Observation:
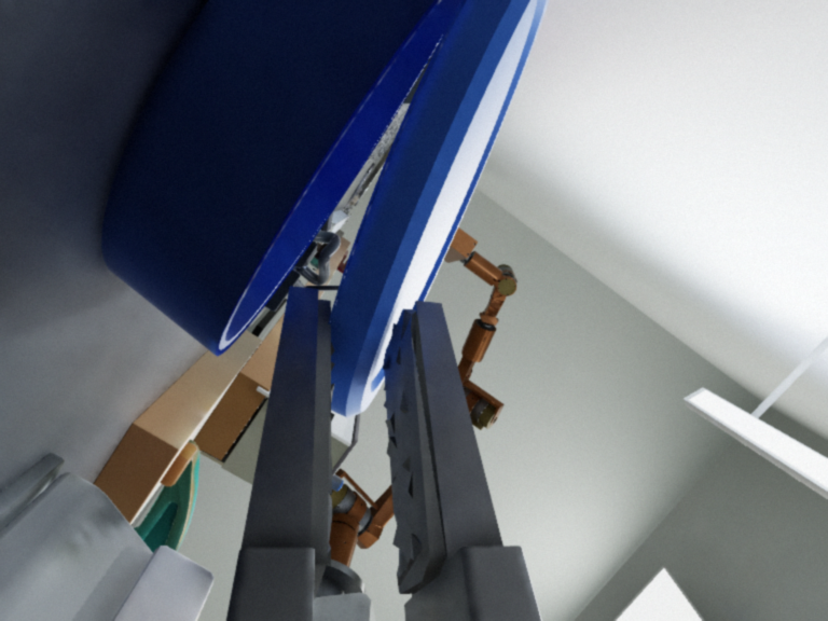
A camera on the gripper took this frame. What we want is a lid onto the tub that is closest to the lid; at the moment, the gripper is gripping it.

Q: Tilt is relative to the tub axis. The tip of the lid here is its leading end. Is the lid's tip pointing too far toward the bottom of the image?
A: Yes
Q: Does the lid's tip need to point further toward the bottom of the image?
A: No
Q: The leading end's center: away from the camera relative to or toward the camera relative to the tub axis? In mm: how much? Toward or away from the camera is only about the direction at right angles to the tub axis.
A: Unclear from this view: probably between 9.0 mm toward and 5.0 mm away. A closer look or another angle would help.
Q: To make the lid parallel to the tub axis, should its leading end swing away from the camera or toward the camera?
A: Toward
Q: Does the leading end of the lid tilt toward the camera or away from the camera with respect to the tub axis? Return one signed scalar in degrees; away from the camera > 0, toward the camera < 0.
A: 11
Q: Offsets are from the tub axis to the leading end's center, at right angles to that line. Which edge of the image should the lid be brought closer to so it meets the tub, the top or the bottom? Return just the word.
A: bottom
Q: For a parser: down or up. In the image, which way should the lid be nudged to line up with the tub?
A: down
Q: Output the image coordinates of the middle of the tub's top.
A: x=345, y=172
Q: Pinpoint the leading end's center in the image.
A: x=420, y=190
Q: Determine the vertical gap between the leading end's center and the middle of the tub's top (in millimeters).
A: 15.3 mm
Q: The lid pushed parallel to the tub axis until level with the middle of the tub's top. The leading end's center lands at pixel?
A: x=361, y=147
